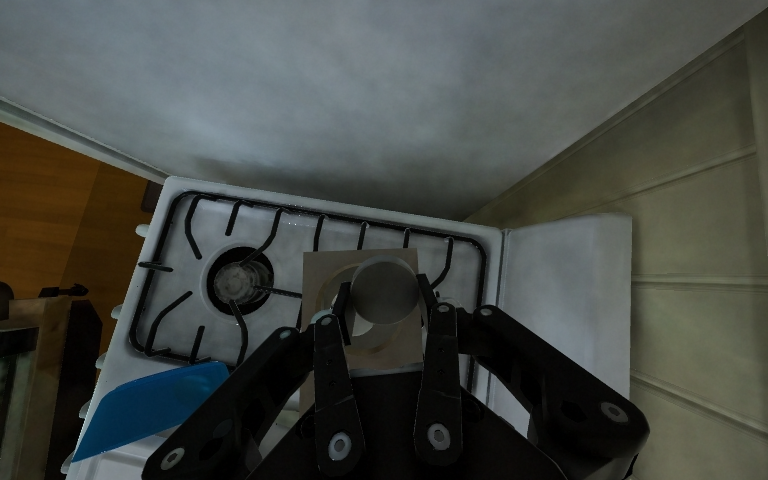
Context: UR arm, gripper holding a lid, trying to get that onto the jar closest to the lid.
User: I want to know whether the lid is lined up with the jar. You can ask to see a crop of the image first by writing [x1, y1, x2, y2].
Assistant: [310, 190, 480, 360]
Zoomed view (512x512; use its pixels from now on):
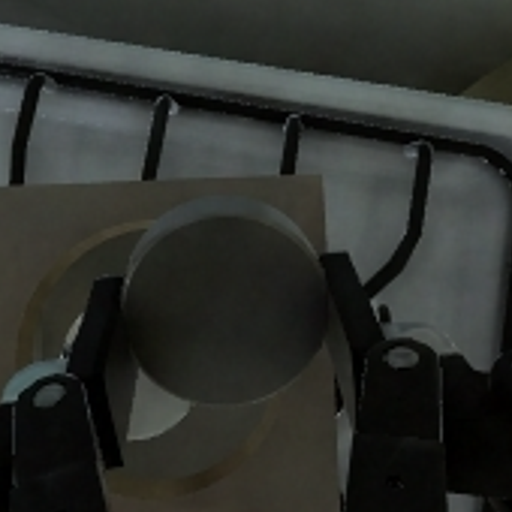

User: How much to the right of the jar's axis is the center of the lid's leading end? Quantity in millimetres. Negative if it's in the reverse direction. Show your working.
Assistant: Leading end at (223, 288), jar at (131, 365)
Gap along the axis ≈ 32.8 mm
Pushed straight on, it lands at (225, 282)
Its miss has a component of 93.7 px to the right
Scale that way ≈ 3.64 px/mm
Offset = 93.7 / 3.64 = 25.7 mm
Answer: +25.7

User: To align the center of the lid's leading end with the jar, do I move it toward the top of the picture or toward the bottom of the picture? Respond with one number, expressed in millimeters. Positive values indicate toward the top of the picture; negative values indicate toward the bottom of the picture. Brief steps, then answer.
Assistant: Leading end at (223, 288), jar at (131, 365)
Gap along the axis ≈ 32.8 mm
Pushed straight on, it lands at (225, 282)
Its miss has a component of 83.7 px toward the top of the picture
Scale that way ≈ 3.74 px/mm
Offset = 83.7 / 3.74 = 22.4 mm
Answer: -22.4

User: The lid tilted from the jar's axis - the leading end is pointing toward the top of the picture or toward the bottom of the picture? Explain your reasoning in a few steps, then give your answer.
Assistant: Leading end at (223, 288)
10 mm back along its center line: (224, 307)
If it were straight, that would be at (222, 291)
The difference has a component of 16.1 px toward the bottom of the picture
At about 4.77 px/mm, that's 16.1 / 4.77 = 3.4 mm
Its back end leans asin(3.4 / 10) = 20° that way, so its leading end points toward the top of the picture
Answer: up

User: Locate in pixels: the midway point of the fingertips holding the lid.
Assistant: (225, 296)

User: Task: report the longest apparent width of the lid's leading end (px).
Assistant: 195 px

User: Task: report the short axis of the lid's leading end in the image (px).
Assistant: 182 px

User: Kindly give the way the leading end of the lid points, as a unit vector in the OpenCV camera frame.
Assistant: [-0.03, -0.20, 0.98]

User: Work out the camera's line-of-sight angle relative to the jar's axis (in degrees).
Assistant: 13°

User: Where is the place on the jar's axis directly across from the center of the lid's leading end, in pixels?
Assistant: (108, 390)
